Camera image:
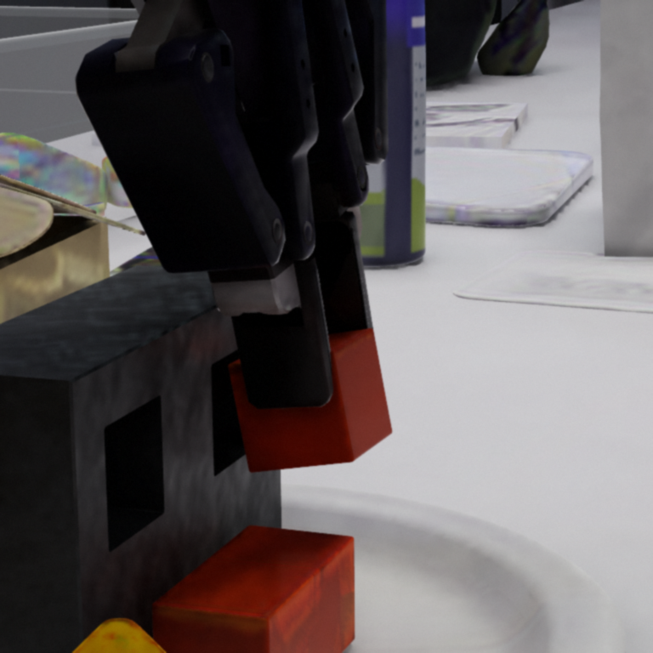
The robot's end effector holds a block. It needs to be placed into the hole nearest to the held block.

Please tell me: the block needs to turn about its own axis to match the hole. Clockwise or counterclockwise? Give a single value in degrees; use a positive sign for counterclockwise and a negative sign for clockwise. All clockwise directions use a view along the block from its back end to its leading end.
1
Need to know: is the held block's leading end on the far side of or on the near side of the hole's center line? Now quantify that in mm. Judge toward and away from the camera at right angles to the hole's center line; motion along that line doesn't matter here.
near side, 2.3 mm
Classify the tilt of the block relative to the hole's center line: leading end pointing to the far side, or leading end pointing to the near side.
far side
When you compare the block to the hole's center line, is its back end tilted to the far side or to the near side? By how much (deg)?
near side, 5°
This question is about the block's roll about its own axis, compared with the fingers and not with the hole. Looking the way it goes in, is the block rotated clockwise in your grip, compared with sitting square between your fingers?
Yes
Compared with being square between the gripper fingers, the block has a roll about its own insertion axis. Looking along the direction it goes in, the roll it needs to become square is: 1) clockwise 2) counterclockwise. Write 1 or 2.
2
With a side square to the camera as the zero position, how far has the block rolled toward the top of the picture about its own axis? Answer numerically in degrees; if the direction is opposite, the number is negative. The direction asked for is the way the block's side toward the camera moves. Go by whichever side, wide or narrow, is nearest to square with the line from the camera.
-11
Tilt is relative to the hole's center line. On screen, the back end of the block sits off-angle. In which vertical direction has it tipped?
Up
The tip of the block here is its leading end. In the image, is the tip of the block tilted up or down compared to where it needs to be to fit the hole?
down
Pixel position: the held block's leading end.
(260, 405)
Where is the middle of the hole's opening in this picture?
(235, 406)
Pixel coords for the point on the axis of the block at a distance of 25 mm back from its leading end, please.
(351, 395)
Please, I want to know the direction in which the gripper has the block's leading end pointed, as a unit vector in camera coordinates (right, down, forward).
[-0.91, 0.12, 0.40]
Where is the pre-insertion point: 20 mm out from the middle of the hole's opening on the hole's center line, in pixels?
(308, 412)
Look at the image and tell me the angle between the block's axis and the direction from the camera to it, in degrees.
65°
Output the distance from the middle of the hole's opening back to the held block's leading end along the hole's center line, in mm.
7.8 mm
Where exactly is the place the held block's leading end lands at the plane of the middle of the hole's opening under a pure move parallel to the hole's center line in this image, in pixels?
(232, 403)
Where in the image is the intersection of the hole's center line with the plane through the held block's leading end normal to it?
(263, 408)
